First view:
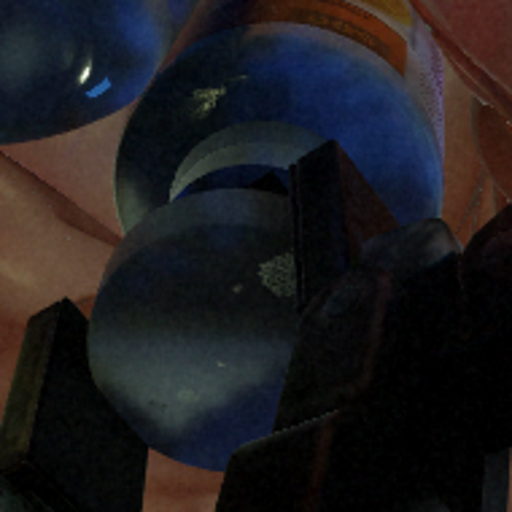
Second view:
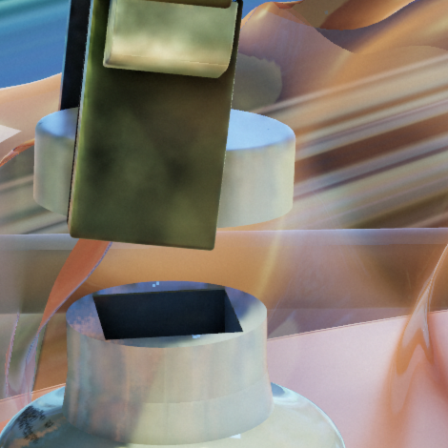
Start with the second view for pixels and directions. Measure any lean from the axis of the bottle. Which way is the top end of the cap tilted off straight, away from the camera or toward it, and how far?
Away from the camera, 5 degrees
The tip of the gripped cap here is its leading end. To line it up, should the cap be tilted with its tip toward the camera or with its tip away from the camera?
Tilt it 5° with its tip away from the camera.
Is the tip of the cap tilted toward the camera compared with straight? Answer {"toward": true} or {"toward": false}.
{"toward": true}
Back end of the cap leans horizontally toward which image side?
Right
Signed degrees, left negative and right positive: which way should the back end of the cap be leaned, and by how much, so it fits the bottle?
-3°
